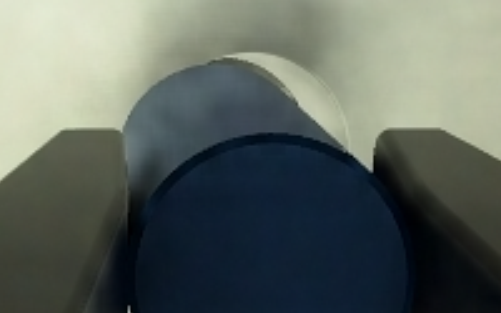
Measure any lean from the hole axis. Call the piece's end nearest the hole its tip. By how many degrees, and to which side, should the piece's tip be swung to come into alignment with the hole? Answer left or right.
7.1 degrees, left

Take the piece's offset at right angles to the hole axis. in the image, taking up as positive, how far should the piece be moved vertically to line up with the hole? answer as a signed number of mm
+0.7 mm

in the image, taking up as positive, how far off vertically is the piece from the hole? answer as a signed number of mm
-0.7 mm

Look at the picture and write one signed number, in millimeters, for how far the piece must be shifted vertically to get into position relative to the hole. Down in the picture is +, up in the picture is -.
-0.7 mm

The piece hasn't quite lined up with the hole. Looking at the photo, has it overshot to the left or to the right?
It has overshot to the left.

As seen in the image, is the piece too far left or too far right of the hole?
Too far left

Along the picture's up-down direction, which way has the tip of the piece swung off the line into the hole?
Upward

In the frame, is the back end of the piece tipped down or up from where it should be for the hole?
down
